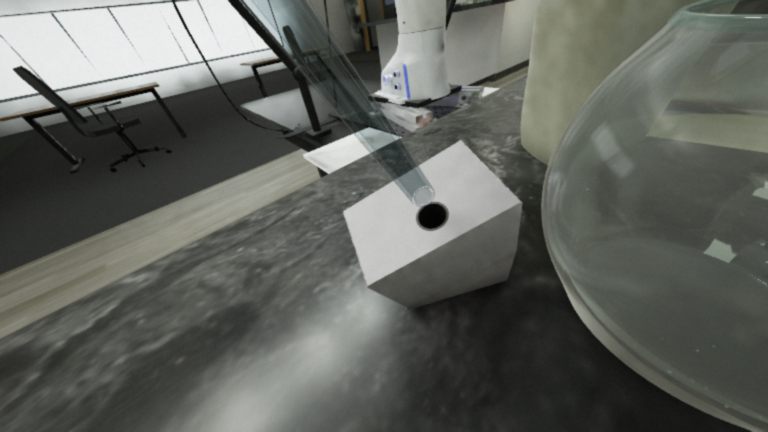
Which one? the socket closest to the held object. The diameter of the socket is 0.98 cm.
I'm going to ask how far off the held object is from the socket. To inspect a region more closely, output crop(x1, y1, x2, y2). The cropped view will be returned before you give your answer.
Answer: crop(350, 110, 490, 250)
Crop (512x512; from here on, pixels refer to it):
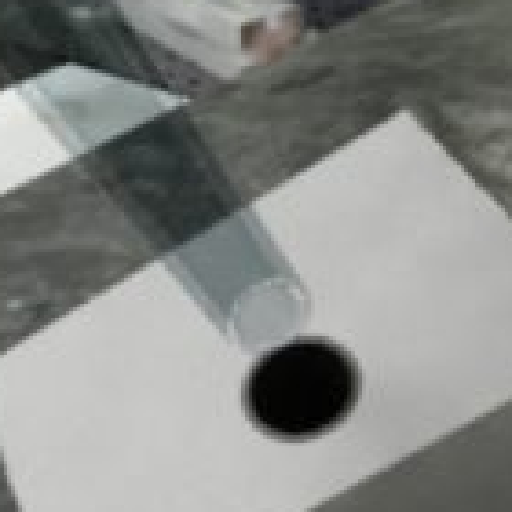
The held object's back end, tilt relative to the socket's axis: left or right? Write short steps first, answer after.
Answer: Leading end at (268, 316)
30 mm back along its center line: (75, 59)
If it were straight, that would be at (127, 35)
The difference has a component of 57.8 px left
At about 17.75 px/mm, that's 57.8 / 17.75 = 3.3 mm
Its back end leans asin(3.3 / 30) = 6° that way, so its leading end points right
Answer: Left
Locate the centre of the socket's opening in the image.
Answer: (299, 387)
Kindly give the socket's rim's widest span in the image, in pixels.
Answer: 106 px
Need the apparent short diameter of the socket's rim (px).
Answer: 89 px
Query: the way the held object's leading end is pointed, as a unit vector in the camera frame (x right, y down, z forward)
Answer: [0.50, 0.44, 0.75]
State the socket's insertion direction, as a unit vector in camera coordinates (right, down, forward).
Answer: [0.40, 0.47, 0.79]
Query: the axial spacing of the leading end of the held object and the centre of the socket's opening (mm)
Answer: 12.3 mm
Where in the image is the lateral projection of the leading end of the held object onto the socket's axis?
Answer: (264, 318)
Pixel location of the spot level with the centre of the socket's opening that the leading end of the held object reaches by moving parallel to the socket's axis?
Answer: (302, 385)
